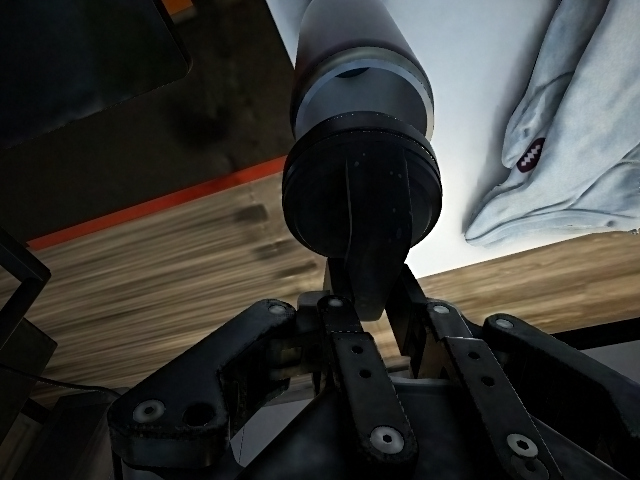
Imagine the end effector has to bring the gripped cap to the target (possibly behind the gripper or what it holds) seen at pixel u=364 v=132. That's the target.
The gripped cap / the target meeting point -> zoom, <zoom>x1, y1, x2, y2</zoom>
<zoom>210, 10, 520, 320</zoom>
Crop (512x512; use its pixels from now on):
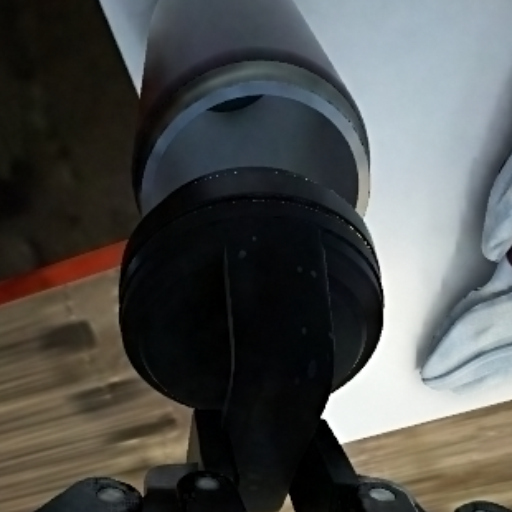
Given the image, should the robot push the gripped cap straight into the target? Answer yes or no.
No. Swing the gripped cap's rear end 3 deg right and 10 deg toward the camera, pivoting on its leading end. Move the gripped cap 6.3 mm right and 6.3 mm toward the camera. Then guide it straight in.
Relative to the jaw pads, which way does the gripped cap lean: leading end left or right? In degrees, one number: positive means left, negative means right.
0
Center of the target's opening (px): [254, 201]
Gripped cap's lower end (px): [245, 263]
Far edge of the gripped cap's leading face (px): [260, 337]
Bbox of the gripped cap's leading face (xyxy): [135, 166, 357, 338]
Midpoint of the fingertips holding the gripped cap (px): [252, 446]
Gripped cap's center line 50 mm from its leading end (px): [254, 386]
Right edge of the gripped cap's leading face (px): [357, 245]
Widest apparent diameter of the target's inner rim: 212 px
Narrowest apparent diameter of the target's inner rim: 191 px
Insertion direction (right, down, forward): [0.00, -0.65, 0.76]
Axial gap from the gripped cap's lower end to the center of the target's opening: 28.1 mm
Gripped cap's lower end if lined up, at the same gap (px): [262, 241]
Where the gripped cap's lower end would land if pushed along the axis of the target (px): [239, 221]
